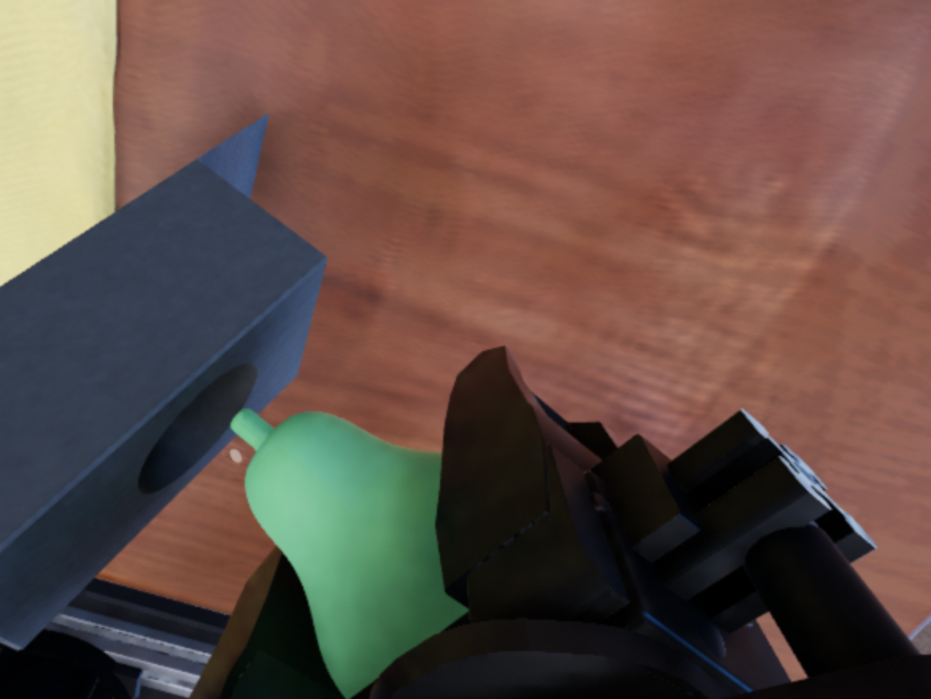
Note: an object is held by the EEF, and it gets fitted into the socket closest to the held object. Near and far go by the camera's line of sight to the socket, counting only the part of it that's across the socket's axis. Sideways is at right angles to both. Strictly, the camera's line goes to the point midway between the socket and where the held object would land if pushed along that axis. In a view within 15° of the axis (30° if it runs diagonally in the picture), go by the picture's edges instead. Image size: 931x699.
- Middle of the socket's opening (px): (201, 428)
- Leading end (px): (237, 416)
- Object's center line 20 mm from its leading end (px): (332, 495)
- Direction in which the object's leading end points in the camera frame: [-0.78, -0.60, 0.19]
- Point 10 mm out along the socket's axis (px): (246, 466)
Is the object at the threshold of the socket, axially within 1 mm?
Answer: No
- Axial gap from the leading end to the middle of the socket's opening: 4 mm
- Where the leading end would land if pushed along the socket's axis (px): (218, 400)
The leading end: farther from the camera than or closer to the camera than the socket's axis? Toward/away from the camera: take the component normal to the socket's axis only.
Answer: Closer
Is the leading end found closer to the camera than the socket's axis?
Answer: Yes
